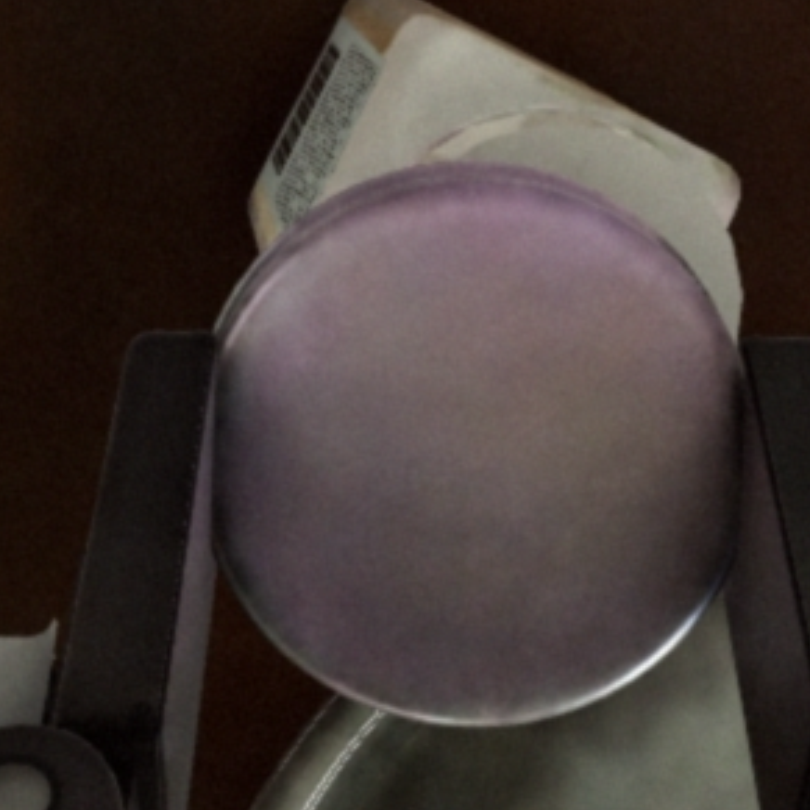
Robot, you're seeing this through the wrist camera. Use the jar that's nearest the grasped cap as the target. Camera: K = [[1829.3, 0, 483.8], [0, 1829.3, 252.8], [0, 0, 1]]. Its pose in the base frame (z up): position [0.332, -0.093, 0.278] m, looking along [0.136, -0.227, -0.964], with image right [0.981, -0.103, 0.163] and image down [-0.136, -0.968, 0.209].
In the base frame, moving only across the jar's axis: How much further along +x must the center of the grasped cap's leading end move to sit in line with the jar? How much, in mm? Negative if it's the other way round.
14

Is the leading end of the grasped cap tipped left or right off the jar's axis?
Right

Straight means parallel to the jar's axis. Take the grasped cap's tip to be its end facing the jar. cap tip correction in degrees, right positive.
-5.5

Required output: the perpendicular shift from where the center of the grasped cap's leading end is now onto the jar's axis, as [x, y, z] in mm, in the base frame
[14.1, -0.8, 0.0]

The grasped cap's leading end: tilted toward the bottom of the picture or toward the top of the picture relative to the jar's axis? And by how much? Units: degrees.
Down, 3.9°

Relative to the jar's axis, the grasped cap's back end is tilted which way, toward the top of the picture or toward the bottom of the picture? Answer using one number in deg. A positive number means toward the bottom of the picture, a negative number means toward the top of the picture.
-3.9

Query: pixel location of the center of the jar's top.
[556, 314]

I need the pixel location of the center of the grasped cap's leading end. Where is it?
[471, 430]

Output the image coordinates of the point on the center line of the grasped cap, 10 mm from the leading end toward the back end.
[479, 462]

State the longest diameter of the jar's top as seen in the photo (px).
384 px

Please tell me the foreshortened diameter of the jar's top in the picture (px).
361 px

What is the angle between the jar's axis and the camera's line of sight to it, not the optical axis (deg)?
18.3°

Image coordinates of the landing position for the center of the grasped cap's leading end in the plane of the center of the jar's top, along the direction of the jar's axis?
[417, 326]
